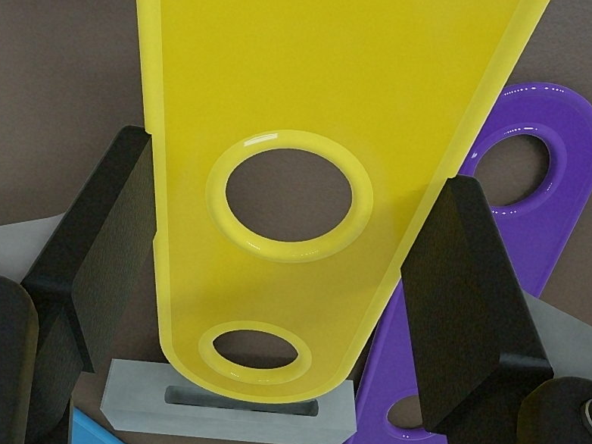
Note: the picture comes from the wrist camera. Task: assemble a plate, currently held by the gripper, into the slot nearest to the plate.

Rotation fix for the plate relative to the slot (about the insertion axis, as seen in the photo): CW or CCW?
CCW
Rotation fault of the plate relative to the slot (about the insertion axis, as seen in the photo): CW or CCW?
CW
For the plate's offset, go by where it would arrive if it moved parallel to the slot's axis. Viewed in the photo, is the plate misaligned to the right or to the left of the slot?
Right
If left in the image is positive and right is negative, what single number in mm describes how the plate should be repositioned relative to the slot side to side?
+1 mm
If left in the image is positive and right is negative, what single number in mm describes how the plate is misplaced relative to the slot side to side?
-1 mm
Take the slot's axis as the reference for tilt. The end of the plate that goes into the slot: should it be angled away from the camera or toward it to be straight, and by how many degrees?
Away from the camera, 10°
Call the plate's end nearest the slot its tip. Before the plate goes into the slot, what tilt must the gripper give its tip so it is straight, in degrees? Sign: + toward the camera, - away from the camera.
-10°
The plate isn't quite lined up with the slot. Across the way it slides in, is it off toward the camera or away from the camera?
toward
